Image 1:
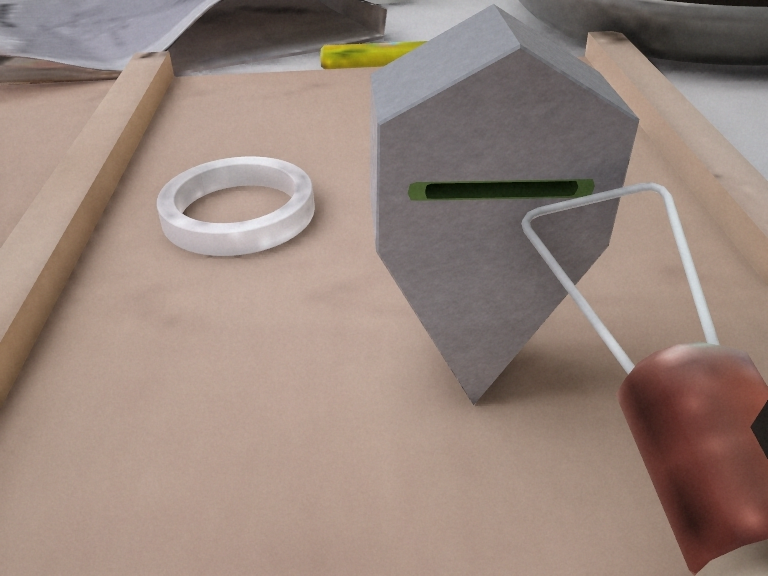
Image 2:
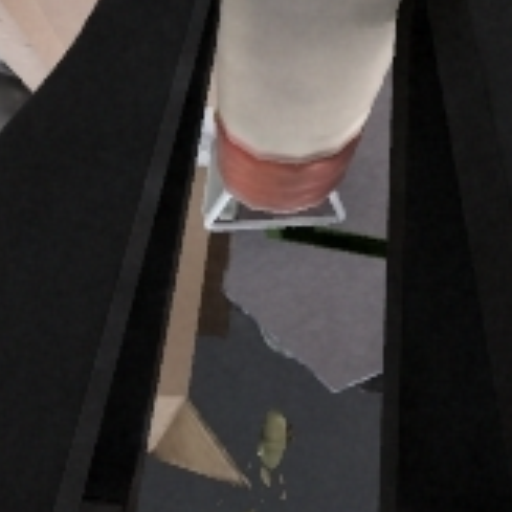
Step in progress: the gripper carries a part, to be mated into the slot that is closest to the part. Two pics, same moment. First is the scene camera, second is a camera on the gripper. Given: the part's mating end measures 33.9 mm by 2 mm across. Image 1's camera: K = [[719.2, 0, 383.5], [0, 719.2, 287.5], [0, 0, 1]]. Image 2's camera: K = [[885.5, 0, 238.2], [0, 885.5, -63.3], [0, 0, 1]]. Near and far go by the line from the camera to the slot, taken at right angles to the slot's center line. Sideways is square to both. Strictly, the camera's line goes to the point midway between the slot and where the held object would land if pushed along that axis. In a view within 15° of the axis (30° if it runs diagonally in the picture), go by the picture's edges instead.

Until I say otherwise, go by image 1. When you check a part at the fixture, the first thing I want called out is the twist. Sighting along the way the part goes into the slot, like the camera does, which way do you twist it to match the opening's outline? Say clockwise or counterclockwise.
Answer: clockwise
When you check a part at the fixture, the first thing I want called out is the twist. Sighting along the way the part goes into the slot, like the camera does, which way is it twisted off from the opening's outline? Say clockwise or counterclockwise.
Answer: counterclockwise
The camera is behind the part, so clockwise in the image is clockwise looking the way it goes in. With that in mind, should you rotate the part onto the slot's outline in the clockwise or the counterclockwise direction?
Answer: Rotate it in the clockwise direction.
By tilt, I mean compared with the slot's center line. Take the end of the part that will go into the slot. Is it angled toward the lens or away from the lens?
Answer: Toward the lens
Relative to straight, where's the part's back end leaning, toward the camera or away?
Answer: It's leaning away from the camera.
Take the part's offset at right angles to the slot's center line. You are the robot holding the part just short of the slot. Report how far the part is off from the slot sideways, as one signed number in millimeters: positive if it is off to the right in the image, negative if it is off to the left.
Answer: +17 mm
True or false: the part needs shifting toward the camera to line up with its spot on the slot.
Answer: True
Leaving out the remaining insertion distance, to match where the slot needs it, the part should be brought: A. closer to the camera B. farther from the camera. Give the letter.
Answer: A
